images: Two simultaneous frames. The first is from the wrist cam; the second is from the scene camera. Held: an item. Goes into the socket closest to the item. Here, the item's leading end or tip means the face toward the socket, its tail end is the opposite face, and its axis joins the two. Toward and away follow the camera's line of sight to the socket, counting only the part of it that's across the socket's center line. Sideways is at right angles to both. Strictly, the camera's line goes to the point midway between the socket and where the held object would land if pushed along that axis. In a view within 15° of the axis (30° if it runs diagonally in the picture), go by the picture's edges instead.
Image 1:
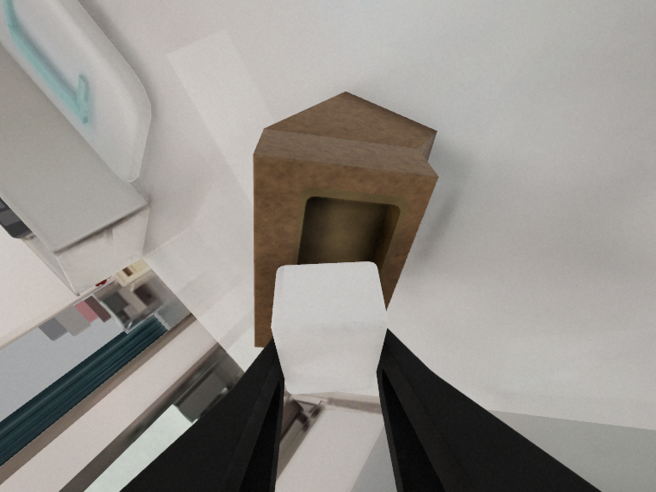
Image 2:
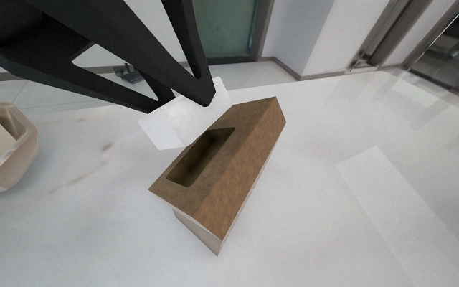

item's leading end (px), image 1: (326, 306)
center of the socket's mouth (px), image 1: (340, 260)
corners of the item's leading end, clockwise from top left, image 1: (272, 263), (377, 258), (365, 337), (290, 341)
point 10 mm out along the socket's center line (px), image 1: (342, 276)
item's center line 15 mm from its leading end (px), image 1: (328, 343)
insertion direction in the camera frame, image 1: [-0.04, -0.61, 0.79]
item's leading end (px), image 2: (198, 126)
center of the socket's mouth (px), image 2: (200, 152)
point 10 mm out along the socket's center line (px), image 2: (193, 143)
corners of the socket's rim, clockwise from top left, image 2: (207, 129), (236, 127), (190, 188), (164, 178)
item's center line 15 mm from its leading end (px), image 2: (187, 107)
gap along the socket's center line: 18 mm
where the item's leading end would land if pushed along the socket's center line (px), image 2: (212, 144)
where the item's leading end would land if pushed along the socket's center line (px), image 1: (325, 275)
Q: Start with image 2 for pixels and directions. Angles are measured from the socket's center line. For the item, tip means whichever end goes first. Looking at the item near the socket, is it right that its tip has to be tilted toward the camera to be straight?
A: No
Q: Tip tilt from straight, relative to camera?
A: 5° toward the camera.
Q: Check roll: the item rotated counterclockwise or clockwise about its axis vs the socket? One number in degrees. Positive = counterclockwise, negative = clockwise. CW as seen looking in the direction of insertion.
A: 10
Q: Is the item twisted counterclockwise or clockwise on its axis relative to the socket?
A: counterclockwise
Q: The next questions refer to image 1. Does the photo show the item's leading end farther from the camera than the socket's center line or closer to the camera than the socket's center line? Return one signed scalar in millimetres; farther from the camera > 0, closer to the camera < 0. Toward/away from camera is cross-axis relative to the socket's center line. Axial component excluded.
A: 8
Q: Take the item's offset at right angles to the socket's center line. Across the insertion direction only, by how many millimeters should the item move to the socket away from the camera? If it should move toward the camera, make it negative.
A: -8 mm
